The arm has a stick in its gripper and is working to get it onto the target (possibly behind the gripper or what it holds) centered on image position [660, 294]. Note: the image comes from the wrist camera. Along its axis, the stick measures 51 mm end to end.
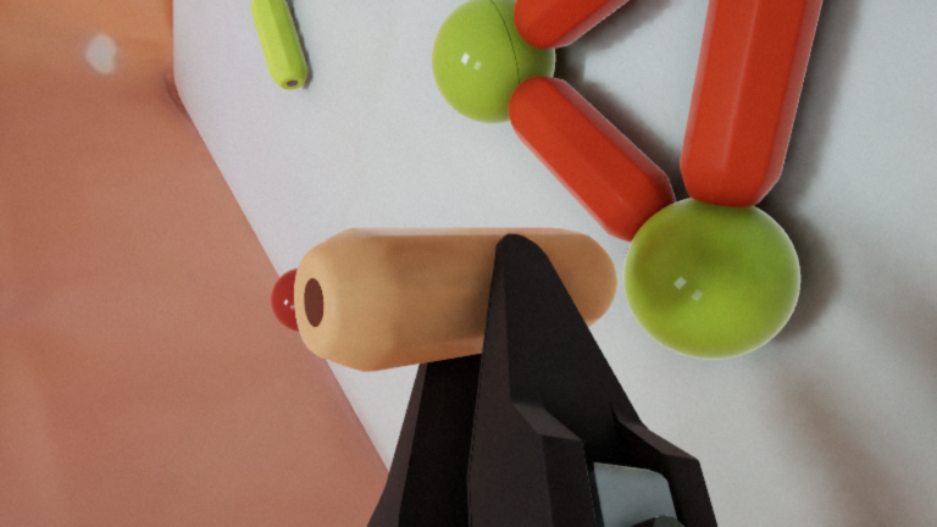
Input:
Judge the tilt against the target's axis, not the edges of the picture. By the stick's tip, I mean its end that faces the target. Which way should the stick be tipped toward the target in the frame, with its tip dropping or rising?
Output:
rising
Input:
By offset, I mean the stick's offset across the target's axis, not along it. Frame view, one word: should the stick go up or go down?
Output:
down
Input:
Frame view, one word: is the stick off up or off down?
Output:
up
